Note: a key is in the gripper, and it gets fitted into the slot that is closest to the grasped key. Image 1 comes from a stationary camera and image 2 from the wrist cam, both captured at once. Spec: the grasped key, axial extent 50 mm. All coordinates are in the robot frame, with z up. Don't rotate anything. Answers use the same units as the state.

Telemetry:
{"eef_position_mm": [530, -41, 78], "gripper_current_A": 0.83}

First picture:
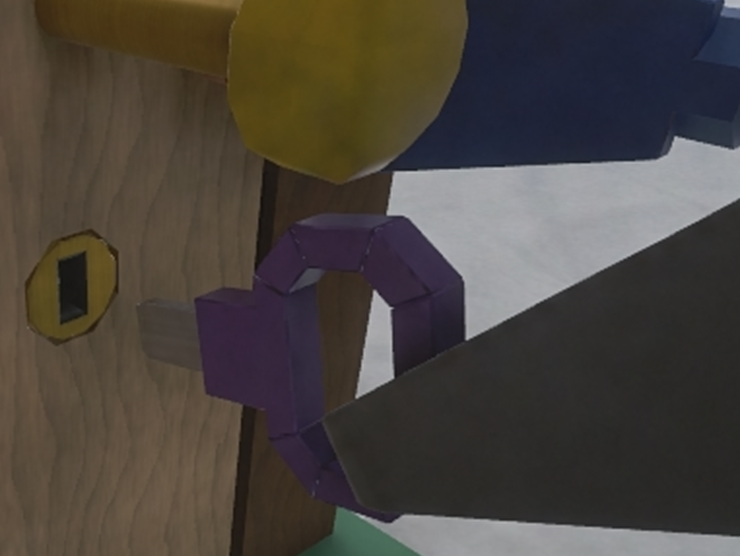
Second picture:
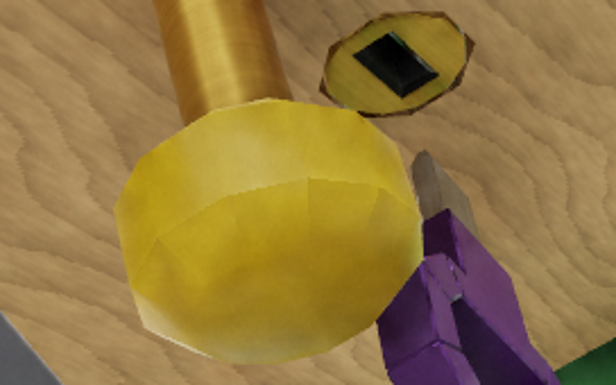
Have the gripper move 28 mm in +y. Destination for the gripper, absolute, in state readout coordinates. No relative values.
[530, -13, 78]
